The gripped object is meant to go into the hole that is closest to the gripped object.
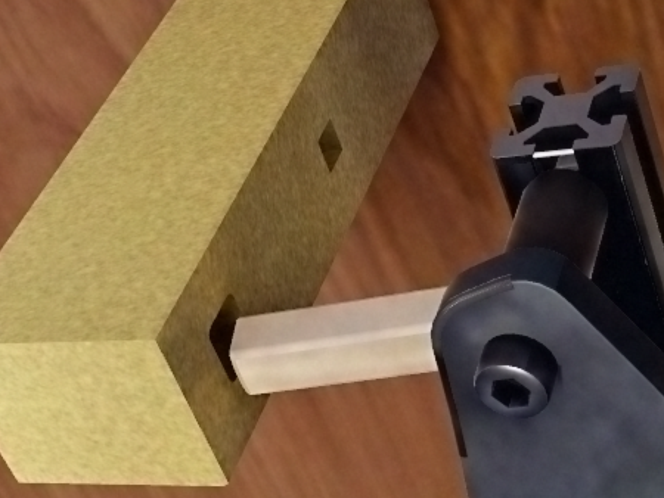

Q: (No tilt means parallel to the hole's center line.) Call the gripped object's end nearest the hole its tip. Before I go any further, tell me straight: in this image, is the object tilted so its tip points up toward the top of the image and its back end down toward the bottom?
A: No
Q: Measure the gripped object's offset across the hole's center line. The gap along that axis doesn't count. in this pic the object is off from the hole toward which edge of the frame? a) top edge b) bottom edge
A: b
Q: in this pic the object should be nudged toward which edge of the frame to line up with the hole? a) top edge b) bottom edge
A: a
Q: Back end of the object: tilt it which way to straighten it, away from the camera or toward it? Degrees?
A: Toward the camera, 7.1°
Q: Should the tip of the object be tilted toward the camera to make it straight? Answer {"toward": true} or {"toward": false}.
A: {"toward": false}
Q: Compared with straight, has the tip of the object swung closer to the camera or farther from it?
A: closer
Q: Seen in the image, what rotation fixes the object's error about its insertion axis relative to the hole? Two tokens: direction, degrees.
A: clockwise 4.7
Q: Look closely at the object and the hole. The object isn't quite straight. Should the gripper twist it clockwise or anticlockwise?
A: clockwise
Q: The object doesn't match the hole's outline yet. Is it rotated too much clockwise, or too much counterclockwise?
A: It's rotated too much counterclockwise.
